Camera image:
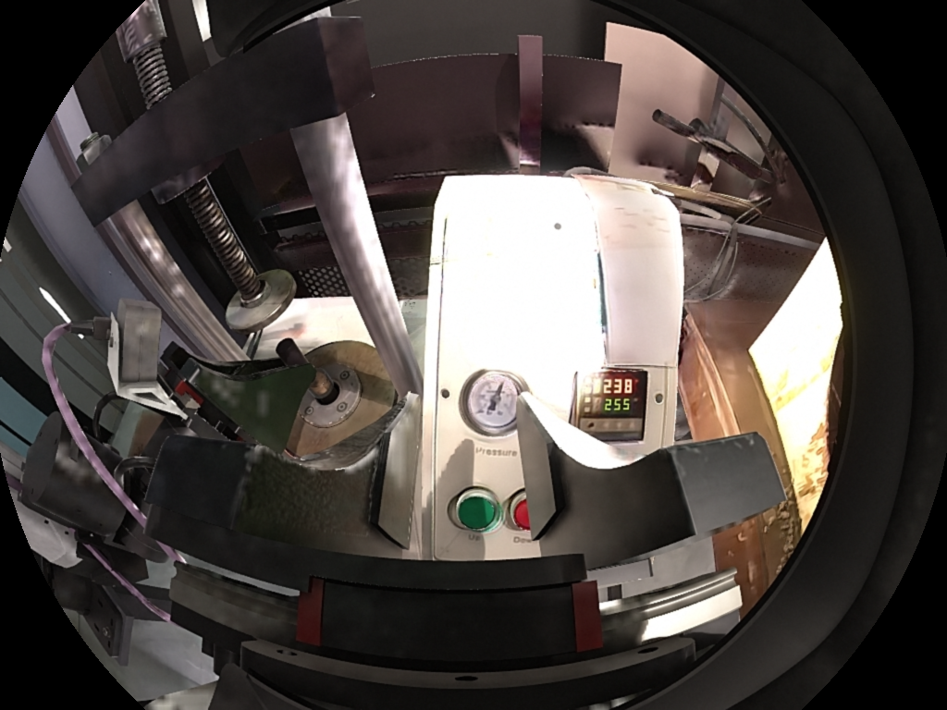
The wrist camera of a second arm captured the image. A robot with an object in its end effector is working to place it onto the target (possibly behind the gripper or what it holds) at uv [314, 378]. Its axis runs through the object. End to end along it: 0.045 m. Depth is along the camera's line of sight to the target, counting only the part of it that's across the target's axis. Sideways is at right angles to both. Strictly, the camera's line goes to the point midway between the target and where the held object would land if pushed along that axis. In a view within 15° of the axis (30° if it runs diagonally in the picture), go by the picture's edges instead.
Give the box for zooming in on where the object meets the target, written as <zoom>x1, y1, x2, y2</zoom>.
<zoom>260, 320, 360, 420</zoom>
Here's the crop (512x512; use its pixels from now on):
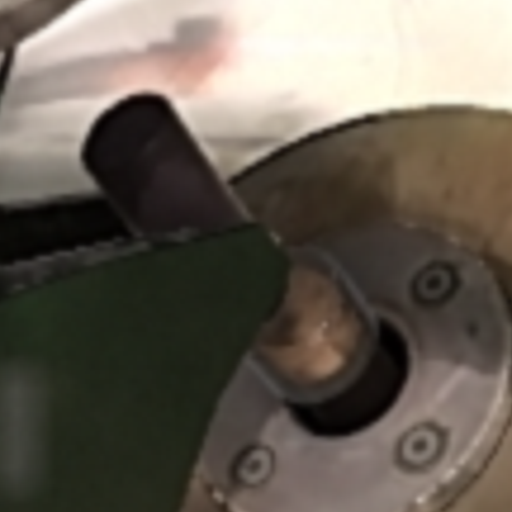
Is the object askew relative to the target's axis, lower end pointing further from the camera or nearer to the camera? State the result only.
Nearer
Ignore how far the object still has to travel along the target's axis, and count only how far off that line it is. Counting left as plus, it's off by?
4.7 mm
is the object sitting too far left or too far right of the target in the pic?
too far left
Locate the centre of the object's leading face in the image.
[248, 298]
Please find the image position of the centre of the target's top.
[282, 299]
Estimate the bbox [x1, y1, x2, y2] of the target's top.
[224, 243, 340, 357]
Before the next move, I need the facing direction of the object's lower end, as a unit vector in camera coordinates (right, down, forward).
[0.12, 0.64, 0.76]
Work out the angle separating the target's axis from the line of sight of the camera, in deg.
43
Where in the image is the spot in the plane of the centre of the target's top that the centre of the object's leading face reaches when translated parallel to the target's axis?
[261, 314]
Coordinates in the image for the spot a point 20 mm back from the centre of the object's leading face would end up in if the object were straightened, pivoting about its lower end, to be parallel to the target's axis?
[197, 235]
